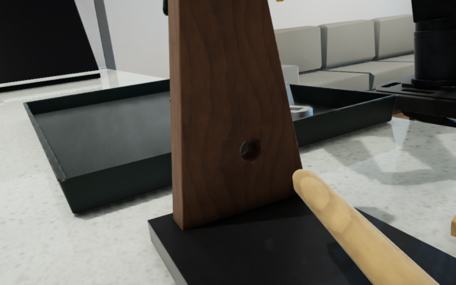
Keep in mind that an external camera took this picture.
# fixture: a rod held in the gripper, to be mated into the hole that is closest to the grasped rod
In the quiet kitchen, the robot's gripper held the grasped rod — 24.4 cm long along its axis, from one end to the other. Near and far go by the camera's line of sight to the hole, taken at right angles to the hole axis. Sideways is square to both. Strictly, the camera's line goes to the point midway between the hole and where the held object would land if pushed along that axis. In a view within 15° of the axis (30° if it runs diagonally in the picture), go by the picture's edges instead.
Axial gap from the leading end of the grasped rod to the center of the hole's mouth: 32.5 mm
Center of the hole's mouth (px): [251, 151]
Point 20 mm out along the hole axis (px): [280, 164]
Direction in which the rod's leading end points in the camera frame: [-0.13, -0.24, 0.96]
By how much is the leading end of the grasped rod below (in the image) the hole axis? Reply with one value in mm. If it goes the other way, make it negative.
0.7
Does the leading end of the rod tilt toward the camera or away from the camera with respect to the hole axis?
Away
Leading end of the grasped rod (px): [300, 176]
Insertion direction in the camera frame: [-0.43, -0.21, 0.88]
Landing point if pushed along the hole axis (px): [249, 152]
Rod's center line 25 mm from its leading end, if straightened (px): [359, 205]
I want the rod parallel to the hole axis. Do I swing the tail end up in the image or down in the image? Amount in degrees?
Up, 9 degrees
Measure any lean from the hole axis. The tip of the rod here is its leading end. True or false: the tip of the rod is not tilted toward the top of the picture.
False
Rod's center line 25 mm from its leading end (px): [332, 209]
